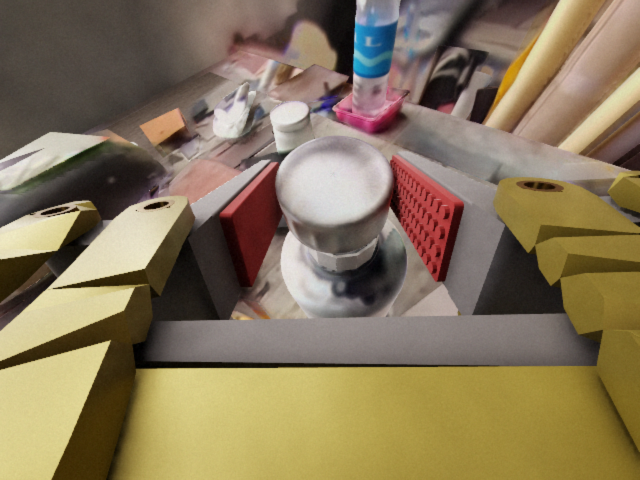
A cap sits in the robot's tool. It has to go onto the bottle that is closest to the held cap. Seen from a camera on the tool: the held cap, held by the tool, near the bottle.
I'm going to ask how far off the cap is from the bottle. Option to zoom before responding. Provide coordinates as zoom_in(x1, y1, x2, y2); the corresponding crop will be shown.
zoom_in(240, 140, 410, 310)
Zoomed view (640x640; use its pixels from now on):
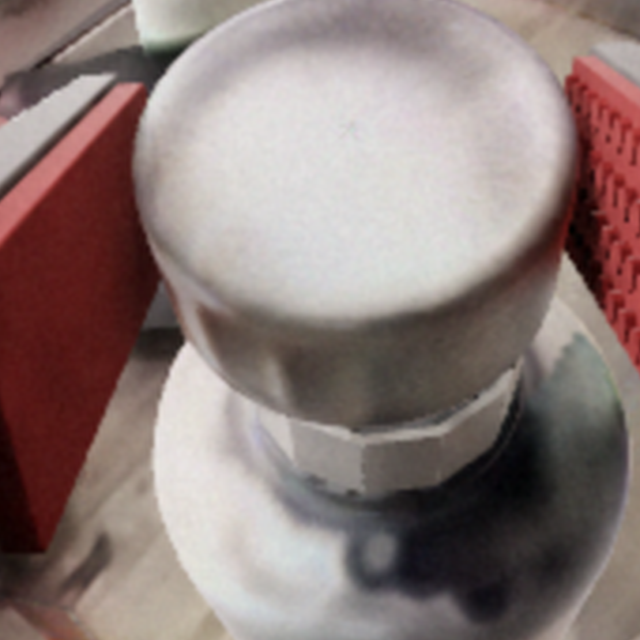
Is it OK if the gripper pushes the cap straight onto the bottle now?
No. Swing the cap's rear end 5° away from the camera, pivoting on its lower end. Shift the cap 0.0026 m right and 0.0037 m away from the camera. Then slide it straight on.
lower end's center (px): [359, 253]
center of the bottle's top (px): [380, 315]
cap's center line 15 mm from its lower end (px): [356, 175]
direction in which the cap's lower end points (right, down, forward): [0.08, 0.45, 0.89]
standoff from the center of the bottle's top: 0.0190 m
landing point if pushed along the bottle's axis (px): [363, 337]
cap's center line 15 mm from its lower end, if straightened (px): [354, 166]
